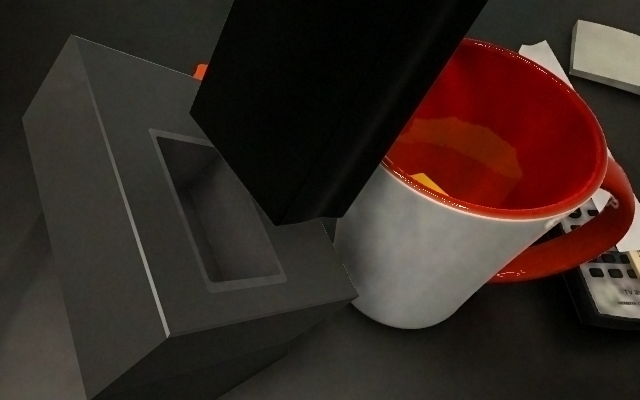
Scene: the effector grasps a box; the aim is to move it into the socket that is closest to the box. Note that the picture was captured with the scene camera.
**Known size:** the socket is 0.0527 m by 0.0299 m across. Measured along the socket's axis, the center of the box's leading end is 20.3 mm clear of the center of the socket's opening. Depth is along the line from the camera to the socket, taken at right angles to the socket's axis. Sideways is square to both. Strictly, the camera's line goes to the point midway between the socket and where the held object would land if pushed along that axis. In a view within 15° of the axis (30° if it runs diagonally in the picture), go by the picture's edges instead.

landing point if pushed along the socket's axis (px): [225, 203]
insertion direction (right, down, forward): [-0.69, 0.57, 0.46]

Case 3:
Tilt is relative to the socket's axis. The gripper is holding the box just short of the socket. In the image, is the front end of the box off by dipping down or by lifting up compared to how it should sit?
down

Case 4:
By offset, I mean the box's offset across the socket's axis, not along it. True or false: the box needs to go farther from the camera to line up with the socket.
False
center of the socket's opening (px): [219, 206]
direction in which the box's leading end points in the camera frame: [-0.47, 0.75, 0.47]
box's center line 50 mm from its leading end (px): [344, 13]

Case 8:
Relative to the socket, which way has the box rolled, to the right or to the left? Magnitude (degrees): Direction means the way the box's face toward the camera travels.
right, 1.2°
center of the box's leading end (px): [263, 166]
